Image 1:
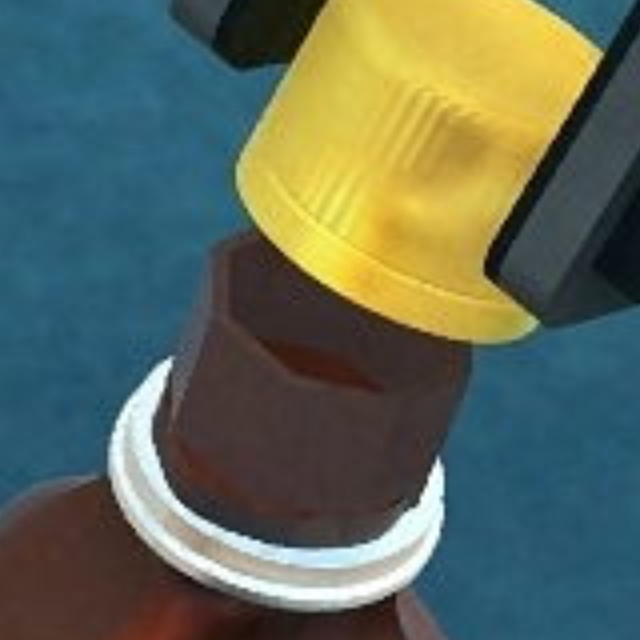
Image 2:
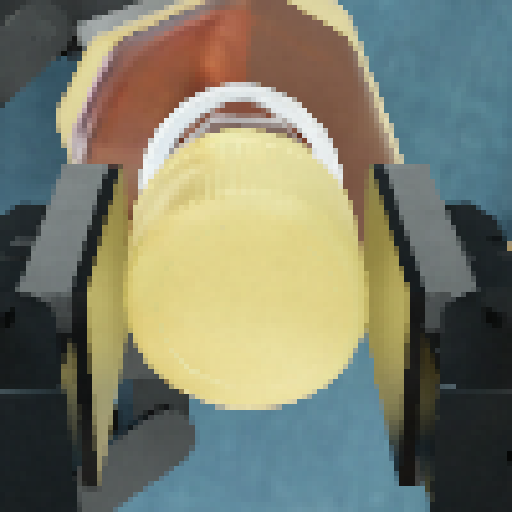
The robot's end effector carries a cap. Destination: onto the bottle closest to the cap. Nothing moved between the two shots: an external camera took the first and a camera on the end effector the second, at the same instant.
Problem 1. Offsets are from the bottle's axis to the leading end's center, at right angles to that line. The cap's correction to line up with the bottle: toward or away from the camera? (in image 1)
Toward
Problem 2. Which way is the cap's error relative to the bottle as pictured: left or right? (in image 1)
Right
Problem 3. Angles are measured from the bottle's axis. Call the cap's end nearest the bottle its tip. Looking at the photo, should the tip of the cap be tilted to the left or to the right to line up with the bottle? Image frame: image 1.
To the right.
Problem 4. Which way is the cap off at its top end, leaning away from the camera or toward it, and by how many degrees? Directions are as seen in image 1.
Away from the camera, 14°
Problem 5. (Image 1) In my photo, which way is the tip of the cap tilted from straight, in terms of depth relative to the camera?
Toward the camera
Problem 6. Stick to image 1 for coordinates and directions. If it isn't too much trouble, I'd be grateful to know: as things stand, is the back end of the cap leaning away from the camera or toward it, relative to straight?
Away
